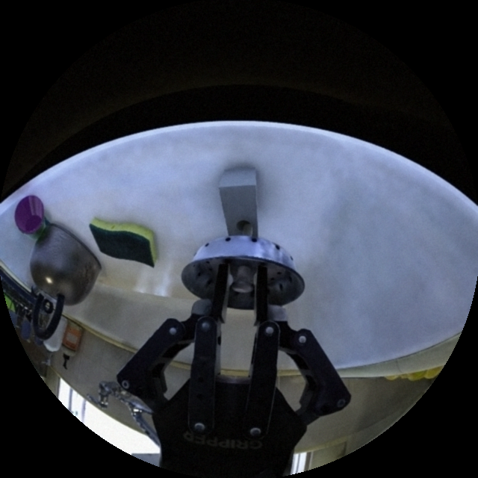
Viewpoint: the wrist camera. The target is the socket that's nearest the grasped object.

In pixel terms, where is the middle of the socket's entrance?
[243, 226]

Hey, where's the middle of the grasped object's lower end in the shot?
[248, 226]

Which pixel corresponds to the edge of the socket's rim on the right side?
[251, 226]

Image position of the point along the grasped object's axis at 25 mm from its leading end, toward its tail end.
[246, 248]

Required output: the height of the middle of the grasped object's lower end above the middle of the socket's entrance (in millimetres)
2.3

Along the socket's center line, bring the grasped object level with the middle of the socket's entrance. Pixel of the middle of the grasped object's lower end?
[248, 224]

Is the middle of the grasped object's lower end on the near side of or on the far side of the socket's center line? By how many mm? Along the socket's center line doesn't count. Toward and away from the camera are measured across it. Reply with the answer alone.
2.0 mm to the near side

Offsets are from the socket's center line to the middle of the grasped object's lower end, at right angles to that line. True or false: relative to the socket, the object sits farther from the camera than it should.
False

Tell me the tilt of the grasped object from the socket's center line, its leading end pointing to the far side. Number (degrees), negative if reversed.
-1

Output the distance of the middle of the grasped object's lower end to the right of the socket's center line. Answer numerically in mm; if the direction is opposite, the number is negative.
3.8

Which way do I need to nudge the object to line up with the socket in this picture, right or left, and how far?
Left, 3.8 mm
